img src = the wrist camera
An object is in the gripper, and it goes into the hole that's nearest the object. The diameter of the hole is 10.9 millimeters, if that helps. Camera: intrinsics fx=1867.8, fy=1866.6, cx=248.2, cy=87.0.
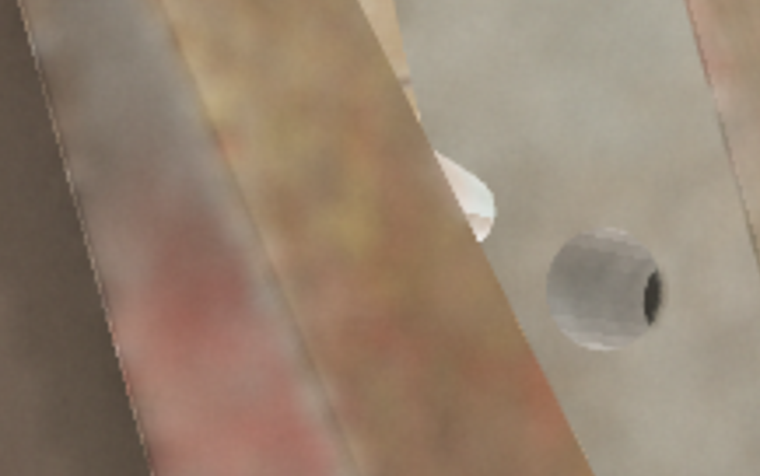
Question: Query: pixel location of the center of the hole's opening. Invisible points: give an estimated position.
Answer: [602, 288]

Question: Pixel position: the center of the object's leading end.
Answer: [458, 211]

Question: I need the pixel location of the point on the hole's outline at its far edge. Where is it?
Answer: [546, 278]

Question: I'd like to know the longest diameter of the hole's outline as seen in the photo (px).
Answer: 124 px

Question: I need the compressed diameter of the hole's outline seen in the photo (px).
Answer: 115 px

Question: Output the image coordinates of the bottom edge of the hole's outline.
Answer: [592, 349]

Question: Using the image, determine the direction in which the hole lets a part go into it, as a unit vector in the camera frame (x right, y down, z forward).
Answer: [0.55, 0.15, 0.82]

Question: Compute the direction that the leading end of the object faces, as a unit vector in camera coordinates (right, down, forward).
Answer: [0.48, 0.15, 0.86]

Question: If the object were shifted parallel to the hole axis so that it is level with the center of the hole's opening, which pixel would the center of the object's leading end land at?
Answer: [597, 240]

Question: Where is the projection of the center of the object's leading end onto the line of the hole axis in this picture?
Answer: [464, 267]

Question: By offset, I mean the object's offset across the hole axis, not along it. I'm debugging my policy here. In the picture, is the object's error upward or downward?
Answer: Upward

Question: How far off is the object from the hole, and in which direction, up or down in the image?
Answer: 4 mm up

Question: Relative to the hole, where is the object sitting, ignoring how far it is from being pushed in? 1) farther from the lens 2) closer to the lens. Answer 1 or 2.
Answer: 1

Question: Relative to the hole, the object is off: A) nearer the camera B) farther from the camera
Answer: B
